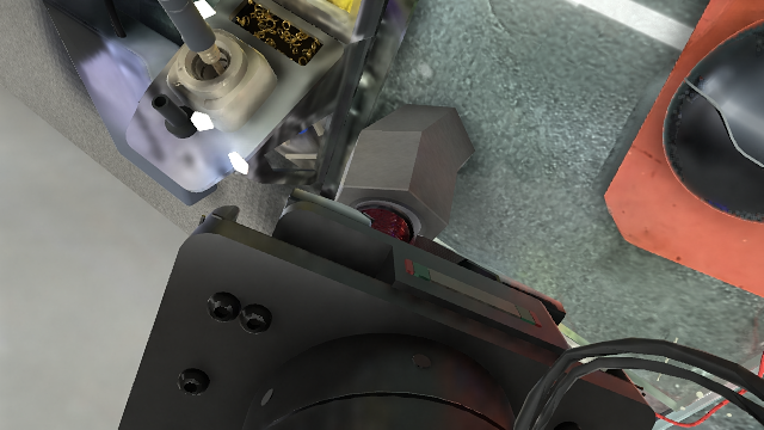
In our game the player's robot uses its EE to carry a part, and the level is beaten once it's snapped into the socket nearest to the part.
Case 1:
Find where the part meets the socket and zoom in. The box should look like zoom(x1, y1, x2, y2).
zoom(330, 130, 460, 260)
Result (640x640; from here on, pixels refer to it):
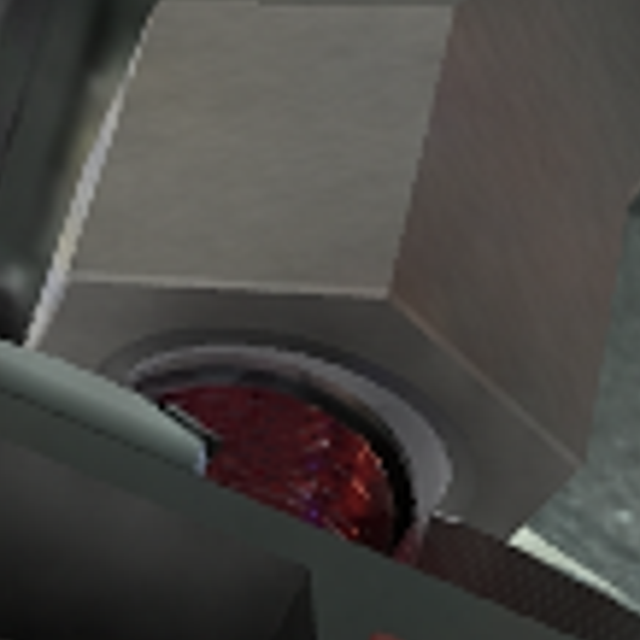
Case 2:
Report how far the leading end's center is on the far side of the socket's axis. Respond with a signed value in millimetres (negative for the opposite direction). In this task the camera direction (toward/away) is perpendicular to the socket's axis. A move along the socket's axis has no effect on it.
-5
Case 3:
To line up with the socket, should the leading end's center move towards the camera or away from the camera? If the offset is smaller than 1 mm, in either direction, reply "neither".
away
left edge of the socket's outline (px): [111, 404]
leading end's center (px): [246, 481]
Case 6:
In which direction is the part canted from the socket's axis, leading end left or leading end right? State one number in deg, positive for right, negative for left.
-1
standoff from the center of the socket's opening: 7 mm
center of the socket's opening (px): [278, 447]
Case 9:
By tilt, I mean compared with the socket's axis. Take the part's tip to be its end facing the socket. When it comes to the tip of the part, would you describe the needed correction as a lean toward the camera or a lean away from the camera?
Toward
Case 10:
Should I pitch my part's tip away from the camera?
No.
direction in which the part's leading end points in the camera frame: [0.16, -0.69, 0.71]
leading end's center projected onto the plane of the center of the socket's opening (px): [263, 415]
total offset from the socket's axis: 5 mm
